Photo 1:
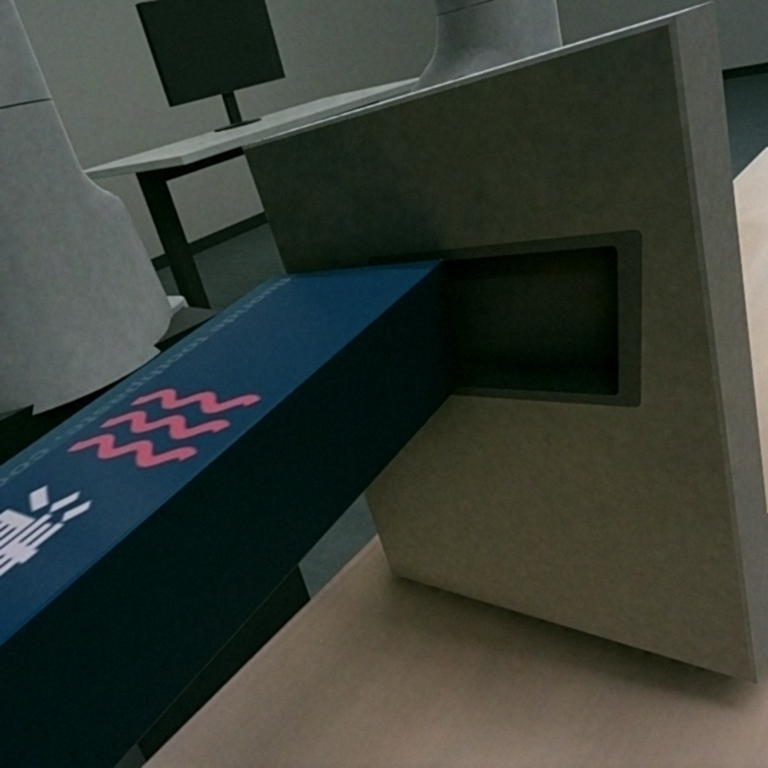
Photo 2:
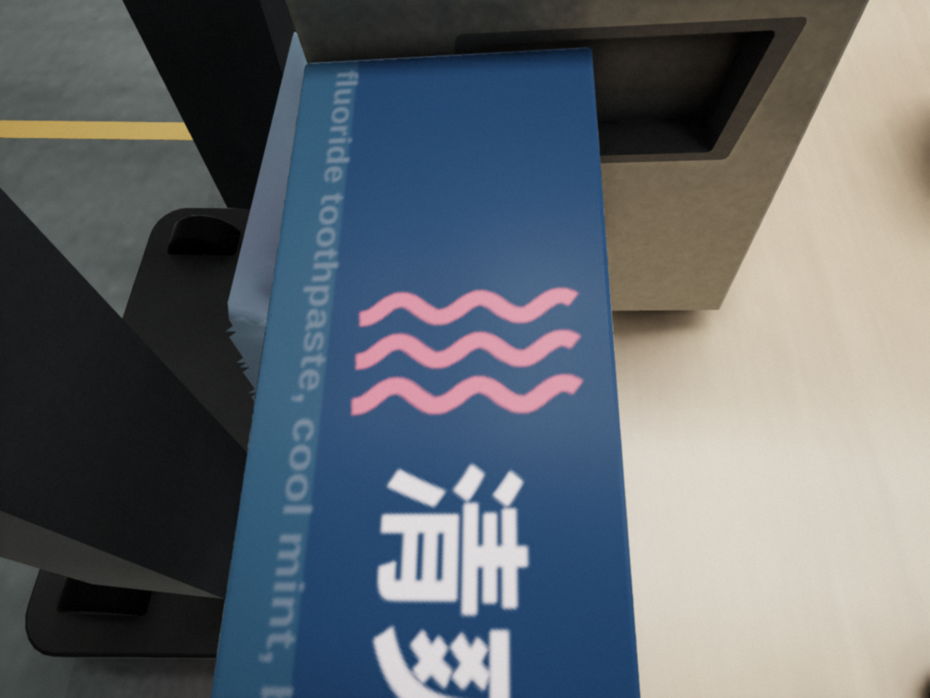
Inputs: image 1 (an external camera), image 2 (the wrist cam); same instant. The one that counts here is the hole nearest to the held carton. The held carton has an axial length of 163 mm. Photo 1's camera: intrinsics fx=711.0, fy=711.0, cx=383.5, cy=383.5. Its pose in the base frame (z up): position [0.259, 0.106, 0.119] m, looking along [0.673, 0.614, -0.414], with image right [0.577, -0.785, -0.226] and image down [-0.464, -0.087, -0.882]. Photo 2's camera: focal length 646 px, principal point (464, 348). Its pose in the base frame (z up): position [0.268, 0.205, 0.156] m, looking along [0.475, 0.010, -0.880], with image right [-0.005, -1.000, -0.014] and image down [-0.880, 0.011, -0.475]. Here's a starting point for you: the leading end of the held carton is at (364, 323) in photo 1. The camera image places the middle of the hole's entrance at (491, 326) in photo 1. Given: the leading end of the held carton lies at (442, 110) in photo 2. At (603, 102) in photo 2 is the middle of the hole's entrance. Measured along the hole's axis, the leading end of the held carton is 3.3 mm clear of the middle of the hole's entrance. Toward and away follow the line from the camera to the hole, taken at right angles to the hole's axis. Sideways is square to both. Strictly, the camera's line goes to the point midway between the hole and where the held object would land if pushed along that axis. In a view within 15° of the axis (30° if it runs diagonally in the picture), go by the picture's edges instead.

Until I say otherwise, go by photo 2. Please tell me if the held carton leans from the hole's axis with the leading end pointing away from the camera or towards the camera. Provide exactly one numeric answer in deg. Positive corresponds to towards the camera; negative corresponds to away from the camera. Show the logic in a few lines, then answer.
If it were straight, the held carton would be seen about 42° from end-on
It's seen about 46° from end-on
Its tail end leans 46 - 42 = 4° away from the camera, so its leading end points towards the camera
So: +4
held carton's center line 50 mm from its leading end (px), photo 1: (202, 453)
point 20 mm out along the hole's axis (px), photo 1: (435, 370)
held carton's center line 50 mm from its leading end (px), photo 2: (431, 338)
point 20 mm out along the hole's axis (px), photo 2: (609, 178)
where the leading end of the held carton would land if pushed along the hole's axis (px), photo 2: (443, 99)
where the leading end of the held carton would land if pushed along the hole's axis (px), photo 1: (373, 317)
